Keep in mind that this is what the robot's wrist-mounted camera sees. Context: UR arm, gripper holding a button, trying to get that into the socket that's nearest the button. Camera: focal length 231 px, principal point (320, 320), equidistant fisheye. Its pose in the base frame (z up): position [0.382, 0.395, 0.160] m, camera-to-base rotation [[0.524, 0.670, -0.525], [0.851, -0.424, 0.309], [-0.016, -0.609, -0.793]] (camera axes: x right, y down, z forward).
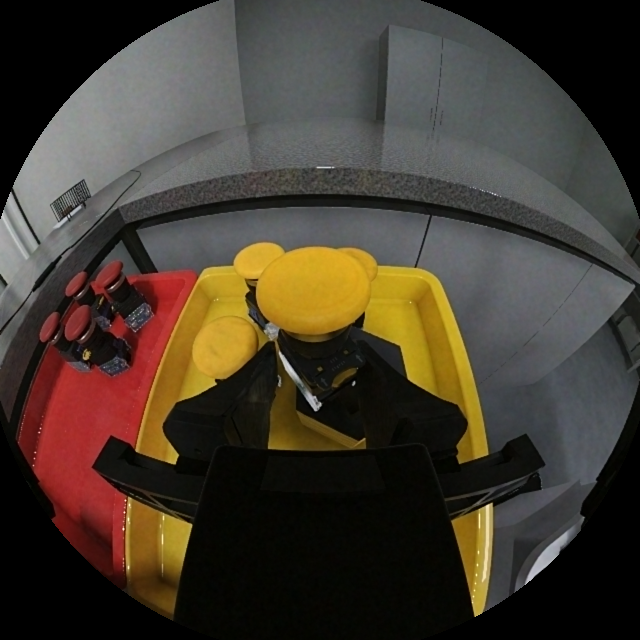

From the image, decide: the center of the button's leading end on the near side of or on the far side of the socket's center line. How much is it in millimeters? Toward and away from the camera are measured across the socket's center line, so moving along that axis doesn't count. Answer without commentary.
Near side, 4 mm
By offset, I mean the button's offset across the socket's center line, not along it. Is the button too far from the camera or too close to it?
Too close to the camera, by 4 mm.
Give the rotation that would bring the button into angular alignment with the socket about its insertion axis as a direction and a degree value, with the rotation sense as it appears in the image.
clockwise 3 deg
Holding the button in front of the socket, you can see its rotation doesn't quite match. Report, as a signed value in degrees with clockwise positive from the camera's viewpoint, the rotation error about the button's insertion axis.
-3 degrees
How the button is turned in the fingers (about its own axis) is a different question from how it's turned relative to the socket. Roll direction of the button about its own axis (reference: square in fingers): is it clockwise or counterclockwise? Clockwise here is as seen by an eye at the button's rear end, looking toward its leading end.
Counterclockwise
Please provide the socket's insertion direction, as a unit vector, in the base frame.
[0.00, 0.00, -1.00]
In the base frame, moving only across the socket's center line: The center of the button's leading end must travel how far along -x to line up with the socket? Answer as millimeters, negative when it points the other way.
-9
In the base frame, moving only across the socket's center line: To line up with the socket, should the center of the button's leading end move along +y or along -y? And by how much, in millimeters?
+y, 18 mm
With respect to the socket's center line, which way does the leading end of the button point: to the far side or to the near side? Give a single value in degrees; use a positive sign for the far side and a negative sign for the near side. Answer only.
0
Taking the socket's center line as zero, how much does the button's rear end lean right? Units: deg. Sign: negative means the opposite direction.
-1
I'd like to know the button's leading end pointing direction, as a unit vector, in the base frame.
[0.02, 0.01, -1.00]
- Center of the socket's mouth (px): (353, 376)
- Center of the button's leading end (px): (320, 376)
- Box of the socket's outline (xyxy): [314, 341, 392, 415]
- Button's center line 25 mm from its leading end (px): (318, 355)
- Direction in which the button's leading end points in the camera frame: [0.03, 0.62, 0.79]
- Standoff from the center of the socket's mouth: 4 mm
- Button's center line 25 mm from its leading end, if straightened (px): (319, 355)
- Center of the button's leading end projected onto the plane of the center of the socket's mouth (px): (320, 379)
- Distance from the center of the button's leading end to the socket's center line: 20 mm
